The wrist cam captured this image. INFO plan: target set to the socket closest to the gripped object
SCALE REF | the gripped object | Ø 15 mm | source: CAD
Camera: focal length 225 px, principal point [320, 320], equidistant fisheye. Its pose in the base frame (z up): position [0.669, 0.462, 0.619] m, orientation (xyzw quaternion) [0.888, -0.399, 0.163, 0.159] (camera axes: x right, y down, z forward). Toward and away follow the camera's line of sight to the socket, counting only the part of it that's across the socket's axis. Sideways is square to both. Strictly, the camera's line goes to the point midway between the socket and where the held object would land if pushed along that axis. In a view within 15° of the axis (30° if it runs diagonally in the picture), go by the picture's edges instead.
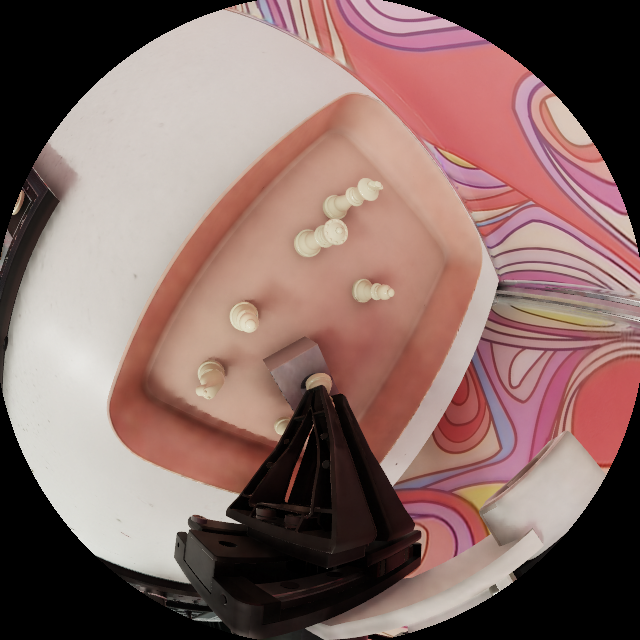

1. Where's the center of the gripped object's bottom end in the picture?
[318, 382]
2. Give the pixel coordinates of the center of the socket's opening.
[313, 385]
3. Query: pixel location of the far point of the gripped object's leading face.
[325, 388]
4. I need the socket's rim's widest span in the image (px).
28 px
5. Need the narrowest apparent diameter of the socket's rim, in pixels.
23 px
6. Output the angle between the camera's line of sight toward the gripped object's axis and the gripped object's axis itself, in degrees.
46.5°
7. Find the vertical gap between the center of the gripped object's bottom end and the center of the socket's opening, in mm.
5 mm
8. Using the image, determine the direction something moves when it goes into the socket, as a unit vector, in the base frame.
[0.00, 0.00, -1.00]
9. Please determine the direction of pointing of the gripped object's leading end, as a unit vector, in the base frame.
[0.36, 0.10, -0.93]
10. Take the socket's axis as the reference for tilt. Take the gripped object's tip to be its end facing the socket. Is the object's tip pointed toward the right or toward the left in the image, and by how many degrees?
Toward the right, 20.3°
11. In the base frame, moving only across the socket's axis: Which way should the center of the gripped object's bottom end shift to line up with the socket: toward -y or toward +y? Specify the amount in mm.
-y, 3 mm
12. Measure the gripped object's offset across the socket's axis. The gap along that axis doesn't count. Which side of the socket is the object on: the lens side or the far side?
the lens side
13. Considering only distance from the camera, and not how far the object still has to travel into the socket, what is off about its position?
It is too close to the camera
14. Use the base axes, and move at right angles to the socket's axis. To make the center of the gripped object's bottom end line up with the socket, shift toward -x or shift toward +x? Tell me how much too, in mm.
-x, 4 mm
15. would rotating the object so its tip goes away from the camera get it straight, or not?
yes
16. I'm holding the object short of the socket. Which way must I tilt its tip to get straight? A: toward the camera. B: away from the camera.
B
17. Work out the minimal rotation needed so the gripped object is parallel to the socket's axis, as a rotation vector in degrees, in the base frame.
[-6, 21, 0]
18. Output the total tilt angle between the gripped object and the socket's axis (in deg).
22.0°
